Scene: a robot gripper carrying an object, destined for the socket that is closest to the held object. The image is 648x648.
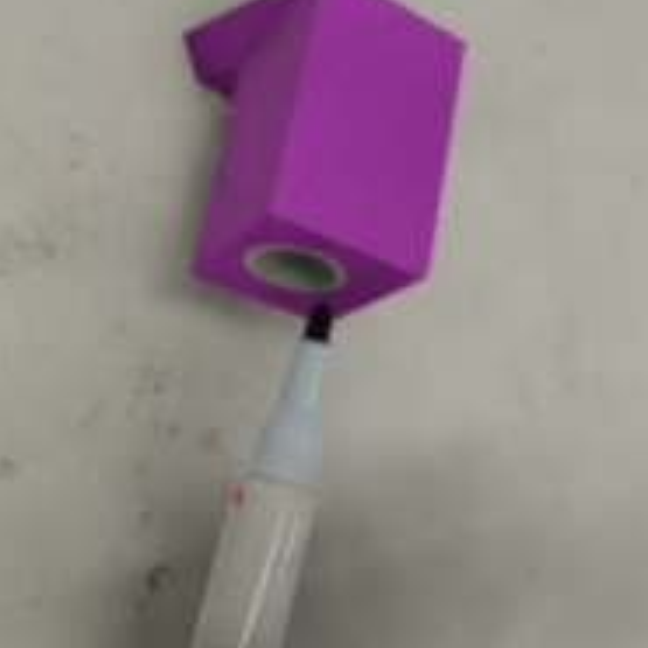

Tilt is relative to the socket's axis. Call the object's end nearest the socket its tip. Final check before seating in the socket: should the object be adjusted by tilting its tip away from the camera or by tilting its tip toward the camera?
It should be adjusted by tilting its tip 5° away from the camera.

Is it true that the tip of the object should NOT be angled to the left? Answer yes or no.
no

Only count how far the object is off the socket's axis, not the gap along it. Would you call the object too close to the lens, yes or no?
Yes

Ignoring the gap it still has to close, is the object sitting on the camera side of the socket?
Yes

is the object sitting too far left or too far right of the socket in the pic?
too far right

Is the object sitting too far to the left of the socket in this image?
No

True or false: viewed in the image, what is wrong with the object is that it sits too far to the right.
True
